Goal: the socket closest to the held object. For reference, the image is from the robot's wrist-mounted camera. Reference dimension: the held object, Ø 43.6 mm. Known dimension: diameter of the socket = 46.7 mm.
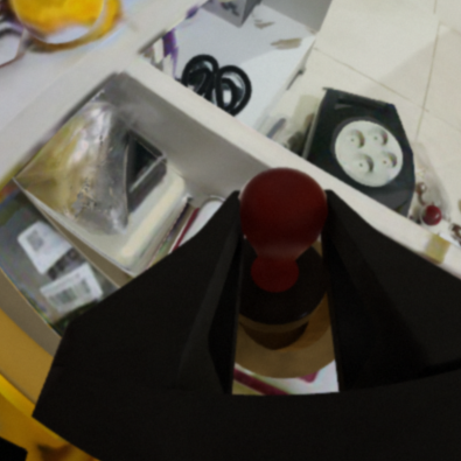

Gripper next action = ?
Tilt the held object's tail end 9 deg right and 14 deg toward the bottom of the picture, pivoting on its leading end. Move the held object 8.4 mm right and 6.2 mm toward the bottom of the picture. Then slide it straight in.
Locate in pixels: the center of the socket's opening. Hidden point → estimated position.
[286, 303]
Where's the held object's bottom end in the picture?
[272, 287]
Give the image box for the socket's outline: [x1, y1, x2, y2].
[235, 256, 334, 352]
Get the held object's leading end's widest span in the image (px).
101 px
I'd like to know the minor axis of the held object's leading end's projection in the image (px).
88 px
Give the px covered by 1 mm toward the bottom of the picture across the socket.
2.1
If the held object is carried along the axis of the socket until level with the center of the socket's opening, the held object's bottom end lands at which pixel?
[268, 290]
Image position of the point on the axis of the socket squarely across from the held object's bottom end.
[291, 301]
